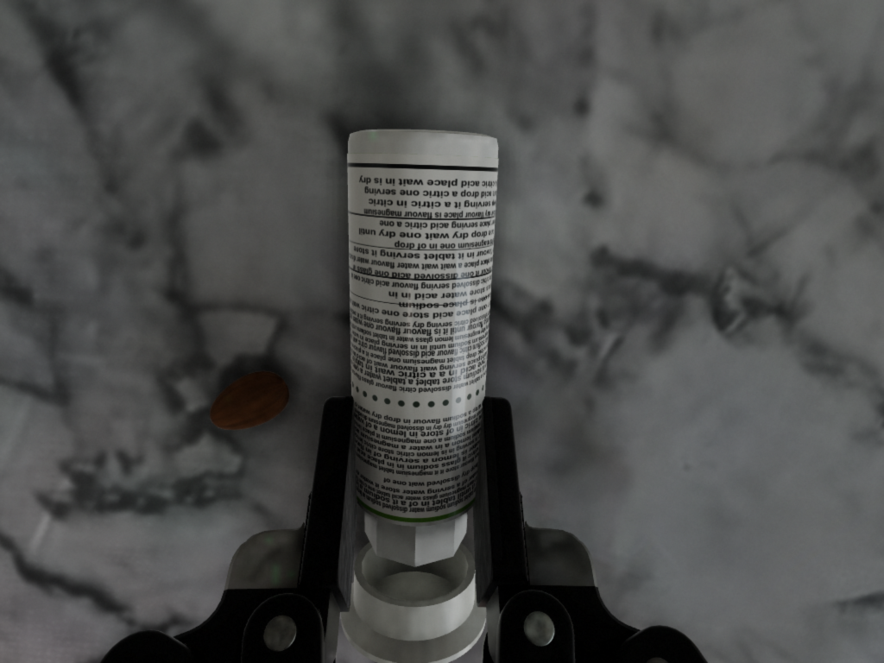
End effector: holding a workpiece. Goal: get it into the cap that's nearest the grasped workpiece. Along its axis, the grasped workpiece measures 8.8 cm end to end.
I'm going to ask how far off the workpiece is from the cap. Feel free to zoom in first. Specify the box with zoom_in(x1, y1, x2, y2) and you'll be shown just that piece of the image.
zoom_in(250, 183, 730, 663)
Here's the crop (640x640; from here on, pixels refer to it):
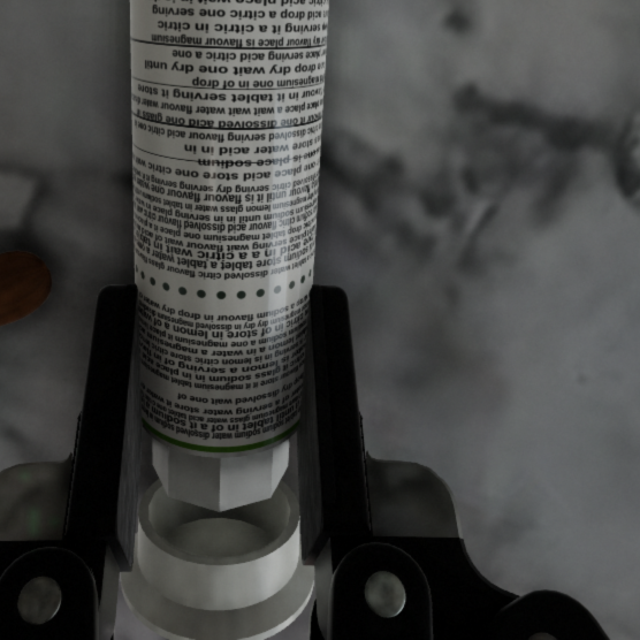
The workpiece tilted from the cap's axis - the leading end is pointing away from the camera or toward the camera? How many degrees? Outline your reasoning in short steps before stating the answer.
Leading end at (220, 465)
50 mm back along its center line: (226, 193)
If it were straight, that would be at (227, 188)
The difference has a component of 3.9 px toward the camera
At about 1.38 px/mm, that's 3.9 / 1.38 = 2.8 mm
Its back end leans asin(2.8 / 50) = 3° that way, so its leading end points away from the camera
=> away, 3°
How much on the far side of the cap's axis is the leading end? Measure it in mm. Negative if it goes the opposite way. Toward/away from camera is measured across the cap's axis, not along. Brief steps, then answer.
Leading end at (220, 465), cap at (219, 507)
Gap along the axis ≈ 8.1 mm
Pushed straight in, it lands at (219, 505)
Its miss has a component of 1.7 px away from the camera
Scale that way ≈ 3.6 px/mm
Offset = 1.7 / 3.6 = 0.5 mm
=> 0.5
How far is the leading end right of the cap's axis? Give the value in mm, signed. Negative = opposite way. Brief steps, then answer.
Leading end at (220, 465), cap at (219, 507)
Gap along the axis ≈ 8.1 mm
Pushed straight in, it lands at (219, 505)
Its miss has a component of 0.3 px left
Scale that way ≈ 5.6 px/mm
Offset = 0.3 / 5.6 = 0.1 mm
=> -0.1
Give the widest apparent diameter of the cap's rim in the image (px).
140 px
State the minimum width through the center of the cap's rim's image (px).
91 px
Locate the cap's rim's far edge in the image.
(220, 465)
